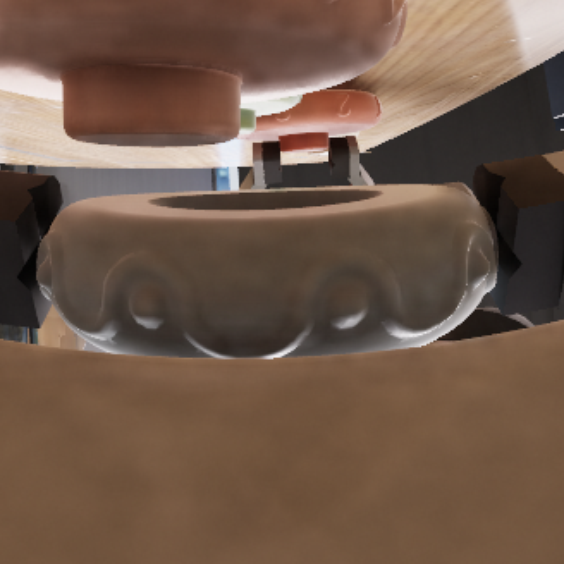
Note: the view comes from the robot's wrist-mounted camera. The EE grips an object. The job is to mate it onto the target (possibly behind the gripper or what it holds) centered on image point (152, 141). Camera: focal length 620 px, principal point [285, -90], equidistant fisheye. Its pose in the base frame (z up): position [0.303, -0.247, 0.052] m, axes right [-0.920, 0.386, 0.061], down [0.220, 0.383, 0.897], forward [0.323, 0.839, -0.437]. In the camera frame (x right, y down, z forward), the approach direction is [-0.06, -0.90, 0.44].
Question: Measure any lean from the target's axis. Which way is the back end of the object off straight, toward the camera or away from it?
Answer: Away from the camera, by 4°.
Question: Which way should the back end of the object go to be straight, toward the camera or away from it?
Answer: Toward the camera, by 4°.
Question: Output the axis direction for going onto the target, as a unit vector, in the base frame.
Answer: [0.00, 0.00, -1.00]
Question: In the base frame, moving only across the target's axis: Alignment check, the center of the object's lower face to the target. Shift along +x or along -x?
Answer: +x
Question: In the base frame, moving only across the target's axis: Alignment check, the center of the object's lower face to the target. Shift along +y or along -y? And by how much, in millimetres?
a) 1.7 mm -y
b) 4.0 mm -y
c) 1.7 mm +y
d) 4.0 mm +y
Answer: b
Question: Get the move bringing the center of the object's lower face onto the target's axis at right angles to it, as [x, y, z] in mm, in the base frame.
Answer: [15.7, -4.0, 0.0]
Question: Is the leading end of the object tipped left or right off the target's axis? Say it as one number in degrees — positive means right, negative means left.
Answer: 0
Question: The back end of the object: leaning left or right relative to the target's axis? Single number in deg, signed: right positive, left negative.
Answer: 0
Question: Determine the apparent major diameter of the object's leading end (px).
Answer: 409
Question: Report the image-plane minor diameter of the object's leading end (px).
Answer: 36
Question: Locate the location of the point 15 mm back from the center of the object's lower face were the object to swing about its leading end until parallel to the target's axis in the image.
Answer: [272, 303]
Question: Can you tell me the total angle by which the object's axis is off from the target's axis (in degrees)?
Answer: 4
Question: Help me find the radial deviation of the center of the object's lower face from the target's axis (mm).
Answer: 16.2
